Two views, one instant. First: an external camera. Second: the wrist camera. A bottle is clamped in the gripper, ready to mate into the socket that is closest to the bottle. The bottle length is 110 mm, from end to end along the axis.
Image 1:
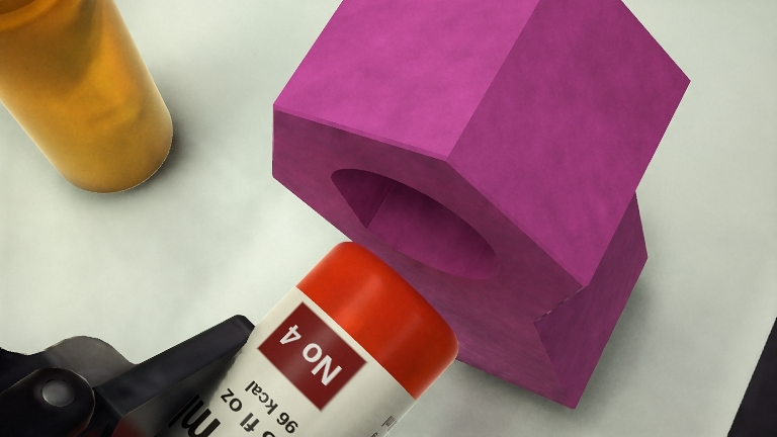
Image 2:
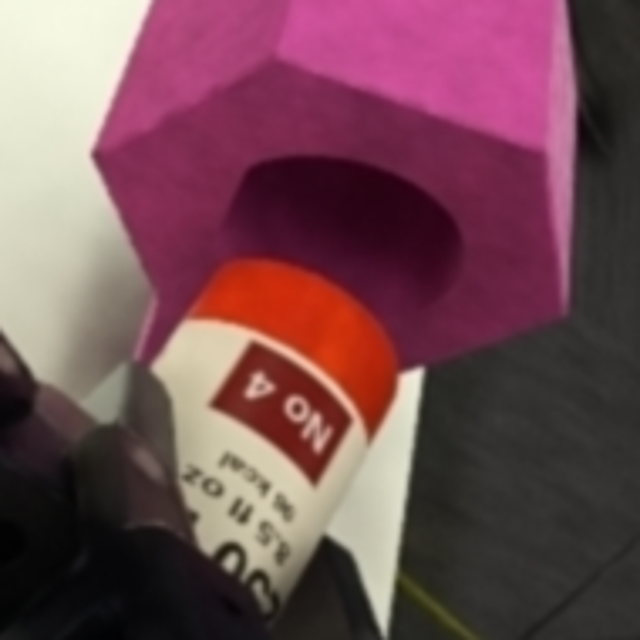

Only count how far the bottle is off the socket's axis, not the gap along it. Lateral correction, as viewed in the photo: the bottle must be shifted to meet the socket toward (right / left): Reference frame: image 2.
Right
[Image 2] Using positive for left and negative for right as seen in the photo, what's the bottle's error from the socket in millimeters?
+2 mm
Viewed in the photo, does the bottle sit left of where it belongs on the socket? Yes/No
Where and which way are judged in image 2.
Yes
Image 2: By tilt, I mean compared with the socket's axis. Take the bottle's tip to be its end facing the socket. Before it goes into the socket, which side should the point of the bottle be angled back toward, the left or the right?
It should be angled back toward the left.
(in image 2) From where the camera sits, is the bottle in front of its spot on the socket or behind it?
behind
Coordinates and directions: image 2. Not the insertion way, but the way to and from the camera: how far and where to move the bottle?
10 mm closer to the camera
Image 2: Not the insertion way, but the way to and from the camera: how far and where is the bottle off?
10 mm too far from the camera
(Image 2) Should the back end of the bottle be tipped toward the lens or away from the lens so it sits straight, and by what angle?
Away from the lens, 2°
